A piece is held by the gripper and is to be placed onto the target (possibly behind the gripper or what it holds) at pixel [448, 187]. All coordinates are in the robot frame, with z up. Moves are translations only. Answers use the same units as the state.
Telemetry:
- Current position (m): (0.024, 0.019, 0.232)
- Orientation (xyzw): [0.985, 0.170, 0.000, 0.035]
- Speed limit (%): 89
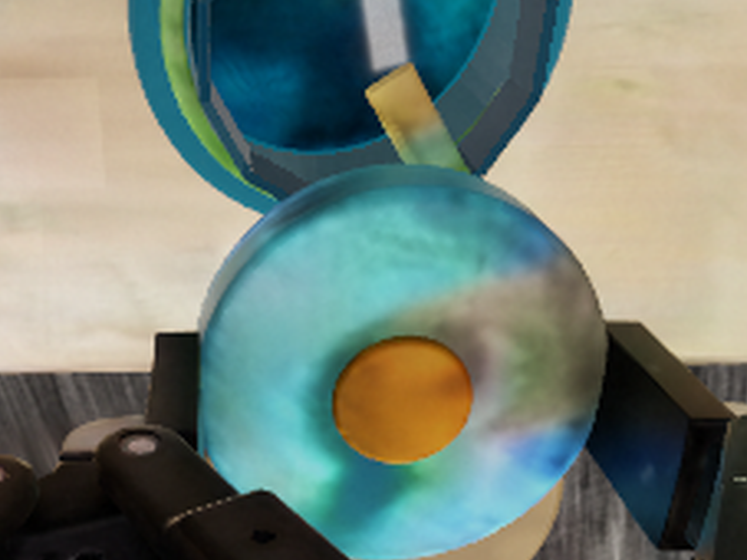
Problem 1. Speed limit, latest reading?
89%
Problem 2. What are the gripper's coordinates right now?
(0.024, 0.019, 0.232)
